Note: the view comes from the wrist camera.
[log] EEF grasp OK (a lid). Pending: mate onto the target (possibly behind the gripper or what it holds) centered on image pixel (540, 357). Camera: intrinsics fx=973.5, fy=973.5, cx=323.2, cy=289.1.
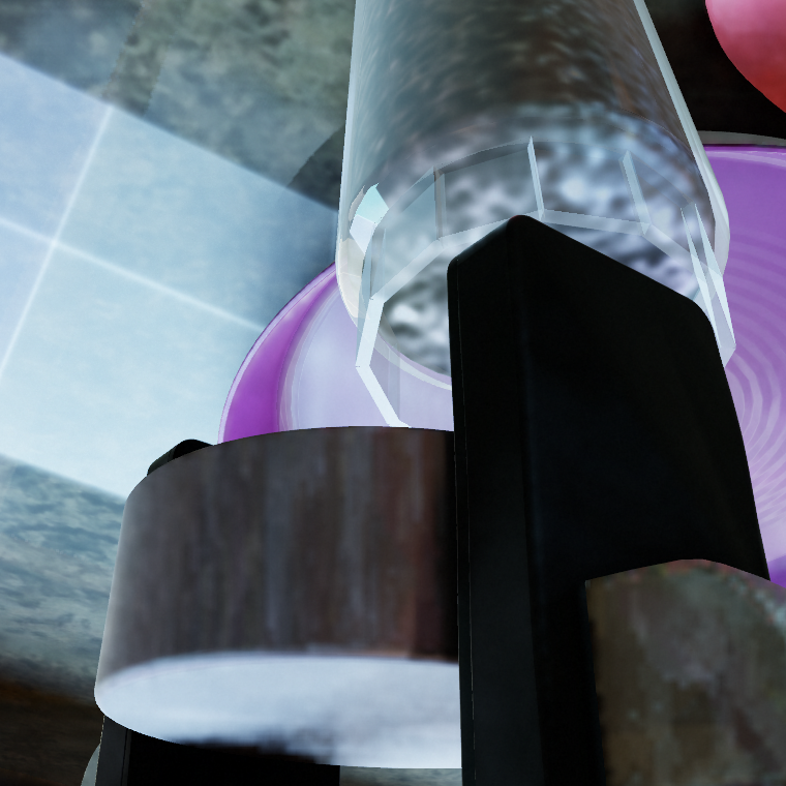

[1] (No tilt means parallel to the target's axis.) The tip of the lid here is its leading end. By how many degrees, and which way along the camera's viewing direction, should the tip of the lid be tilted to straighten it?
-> 14° away from the camera
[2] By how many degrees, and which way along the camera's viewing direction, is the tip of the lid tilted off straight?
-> 14° toward the camera
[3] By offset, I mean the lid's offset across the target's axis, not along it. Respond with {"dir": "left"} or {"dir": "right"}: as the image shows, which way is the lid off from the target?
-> {"dir": "left"}
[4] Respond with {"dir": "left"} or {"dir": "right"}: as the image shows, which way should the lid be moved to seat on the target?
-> {"dir": "right"}
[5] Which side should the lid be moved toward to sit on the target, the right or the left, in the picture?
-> right
